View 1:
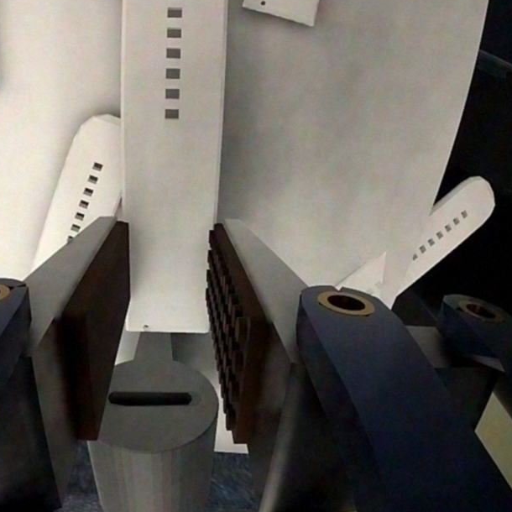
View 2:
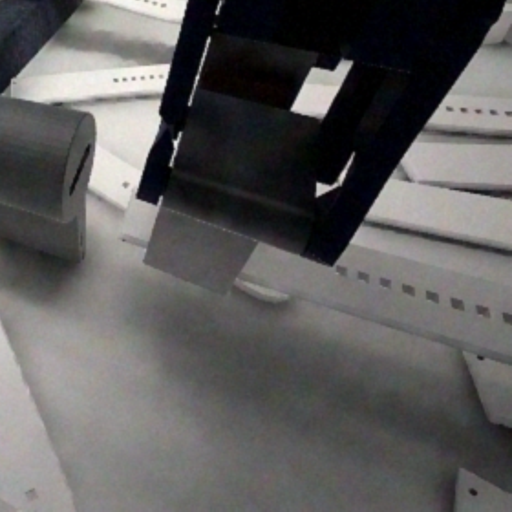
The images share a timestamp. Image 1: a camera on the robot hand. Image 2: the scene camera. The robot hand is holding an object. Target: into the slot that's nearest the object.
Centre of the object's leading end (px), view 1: (167, 330)
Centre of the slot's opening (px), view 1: (149, 399)
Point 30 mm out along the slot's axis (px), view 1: (146, 301)
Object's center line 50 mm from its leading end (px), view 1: (171, 136)
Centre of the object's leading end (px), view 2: (126, 210)
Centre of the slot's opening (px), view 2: (80, 167)
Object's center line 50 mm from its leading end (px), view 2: (317, 266)
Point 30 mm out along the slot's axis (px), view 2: (179, 192)
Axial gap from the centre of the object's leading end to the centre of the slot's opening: 15.8 mm
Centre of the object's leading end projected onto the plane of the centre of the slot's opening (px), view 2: (77, 196)
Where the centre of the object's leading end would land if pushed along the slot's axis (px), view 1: (167, 376)

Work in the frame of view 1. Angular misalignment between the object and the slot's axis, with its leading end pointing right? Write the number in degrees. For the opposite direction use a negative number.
-1

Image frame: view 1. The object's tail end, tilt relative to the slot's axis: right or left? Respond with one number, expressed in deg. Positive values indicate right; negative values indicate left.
1

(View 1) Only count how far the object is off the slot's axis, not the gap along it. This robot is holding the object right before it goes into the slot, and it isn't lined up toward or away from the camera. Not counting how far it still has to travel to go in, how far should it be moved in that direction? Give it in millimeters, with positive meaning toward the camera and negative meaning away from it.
+9.6 mm
